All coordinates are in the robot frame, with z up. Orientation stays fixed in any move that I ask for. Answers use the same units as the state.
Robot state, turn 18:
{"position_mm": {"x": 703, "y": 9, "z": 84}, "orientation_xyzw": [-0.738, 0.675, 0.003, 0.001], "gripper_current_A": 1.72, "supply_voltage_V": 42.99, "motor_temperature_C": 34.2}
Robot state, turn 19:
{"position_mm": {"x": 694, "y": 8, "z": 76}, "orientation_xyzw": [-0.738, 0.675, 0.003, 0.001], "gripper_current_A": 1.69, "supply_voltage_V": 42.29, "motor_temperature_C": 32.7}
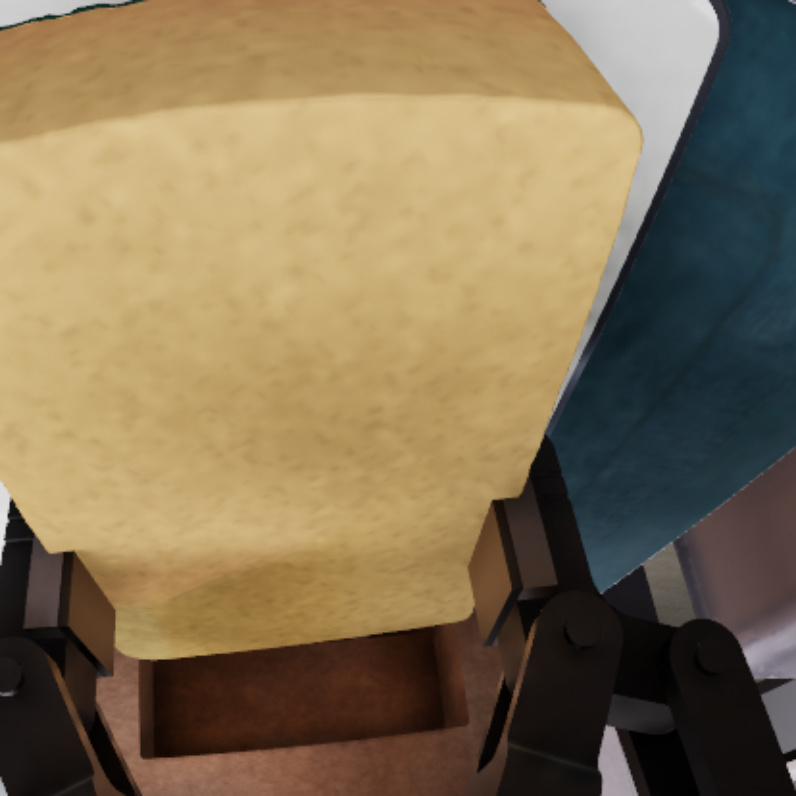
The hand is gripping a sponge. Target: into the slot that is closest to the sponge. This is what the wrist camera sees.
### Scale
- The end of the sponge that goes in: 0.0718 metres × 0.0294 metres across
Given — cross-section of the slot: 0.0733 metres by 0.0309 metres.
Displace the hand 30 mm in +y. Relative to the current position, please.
{"x": 0, "y": 30, "z": 0}
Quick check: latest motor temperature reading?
32.7 C
